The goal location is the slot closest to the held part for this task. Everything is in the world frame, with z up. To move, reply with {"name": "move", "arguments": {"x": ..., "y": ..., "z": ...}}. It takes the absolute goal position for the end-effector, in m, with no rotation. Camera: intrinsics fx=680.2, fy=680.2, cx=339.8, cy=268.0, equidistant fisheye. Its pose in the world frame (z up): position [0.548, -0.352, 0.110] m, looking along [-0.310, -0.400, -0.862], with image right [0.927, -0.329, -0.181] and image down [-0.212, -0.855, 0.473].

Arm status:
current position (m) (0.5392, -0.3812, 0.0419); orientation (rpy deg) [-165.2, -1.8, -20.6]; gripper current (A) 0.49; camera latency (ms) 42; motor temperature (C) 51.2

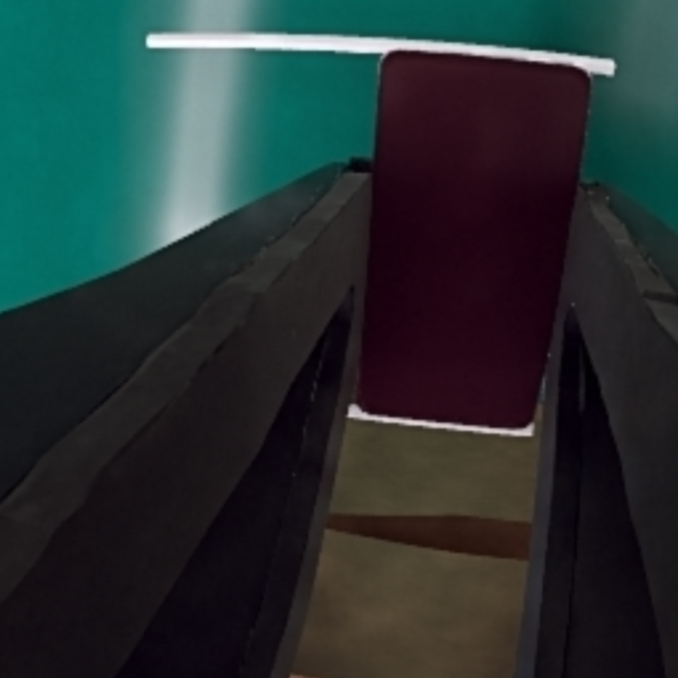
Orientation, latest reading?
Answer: [-165.2, -1.8, -20.6]
